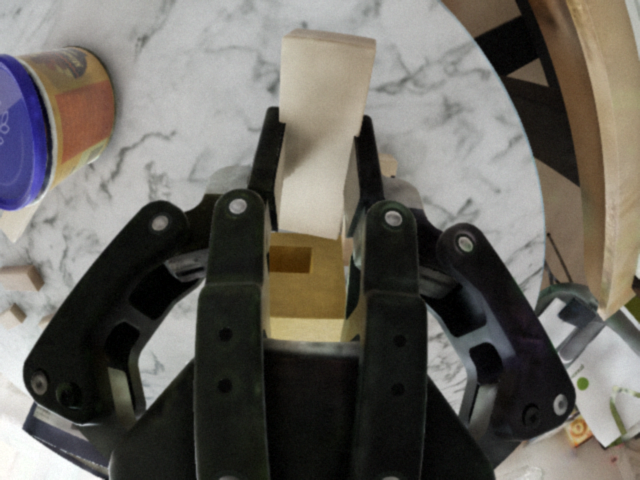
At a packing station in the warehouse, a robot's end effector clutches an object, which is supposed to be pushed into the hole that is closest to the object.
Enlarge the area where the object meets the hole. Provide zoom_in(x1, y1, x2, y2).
zoom_in(110, 0, 500, 390)
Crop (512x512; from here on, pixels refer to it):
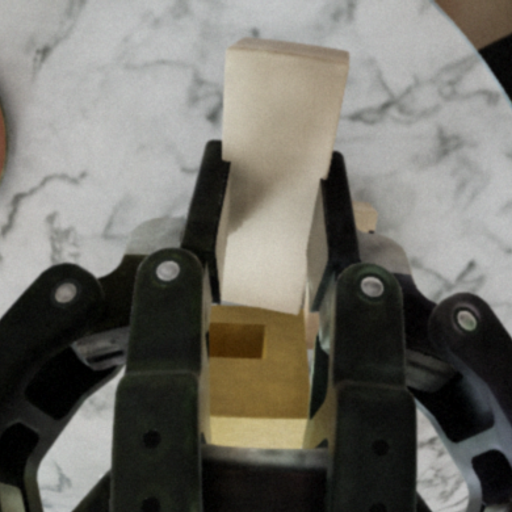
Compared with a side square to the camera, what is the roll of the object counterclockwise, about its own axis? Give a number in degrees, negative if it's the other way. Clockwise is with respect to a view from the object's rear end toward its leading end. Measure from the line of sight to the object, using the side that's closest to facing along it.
-6.5
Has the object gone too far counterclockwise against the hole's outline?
No
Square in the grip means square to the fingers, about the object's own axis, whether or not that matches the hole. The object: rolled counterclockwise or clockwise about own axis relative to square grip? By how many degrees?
Clockwise, 9.7°
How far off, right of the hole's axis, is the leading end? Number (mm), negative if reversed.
10.4
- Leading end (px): (263, 292)
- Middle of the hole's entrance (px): (230, 339)
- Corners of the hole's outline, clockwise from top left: (198, 321), (265, 324), (266, 359), (193, 356)
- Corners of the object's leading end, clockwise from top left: (231, 269), (304, 283), (298, 316), (220, 301)
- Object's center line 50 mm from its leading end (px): (279, 149)
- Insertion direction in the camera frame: [-0.09, 0.64, 0.77]
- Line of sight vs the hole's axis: 36.0°
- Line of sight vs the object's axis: 43.7°
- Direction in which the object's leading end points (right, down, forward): [-0.10, 0.64, 0.76]
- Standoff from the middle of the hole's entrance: 25.5 mm
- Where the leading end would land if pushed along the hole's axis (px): (259, 339)
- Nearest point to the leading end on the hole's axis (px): (230, 292)
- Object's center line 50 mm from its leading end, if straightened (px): (278, 150)
